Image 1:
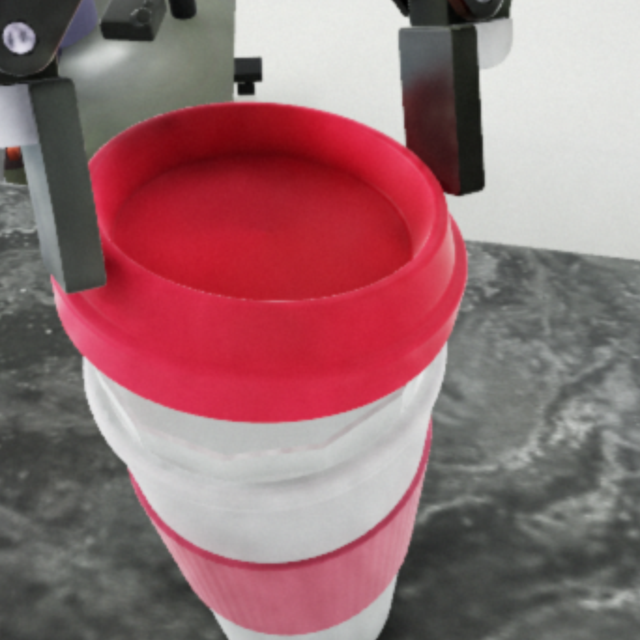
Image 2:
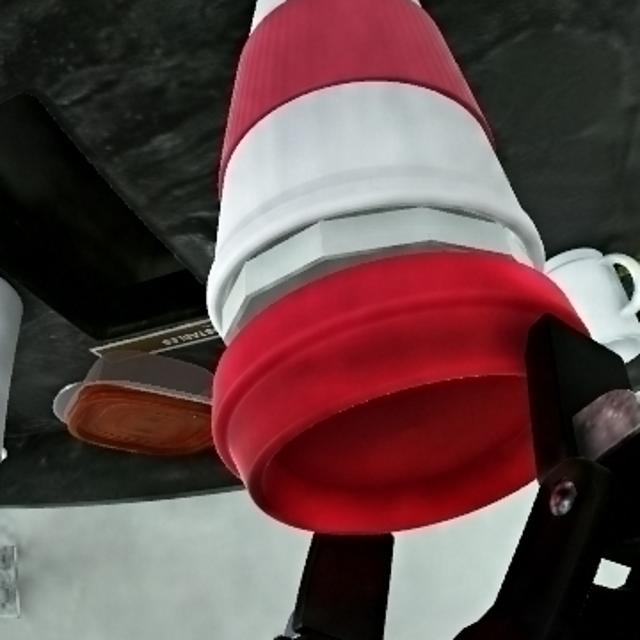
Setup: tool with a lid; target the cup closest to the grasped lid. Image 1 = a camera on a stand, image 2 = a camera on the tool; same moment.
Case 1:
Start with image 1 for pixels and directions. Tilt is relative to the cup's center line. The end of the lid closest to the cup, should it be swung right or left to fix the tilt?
It should be swung right.

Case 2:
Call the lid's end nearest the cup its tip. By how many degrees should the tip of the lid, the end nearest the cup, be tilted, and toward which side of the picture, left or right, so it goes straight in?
9° to the right

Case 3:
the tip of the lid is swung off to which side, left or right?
left

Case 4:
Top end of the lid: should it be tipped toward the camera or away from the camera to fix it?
toward

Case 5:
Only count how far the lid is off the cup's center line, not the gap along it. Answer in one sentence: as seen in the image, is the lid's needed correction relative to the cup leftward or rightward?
Its needed correction is leftward.
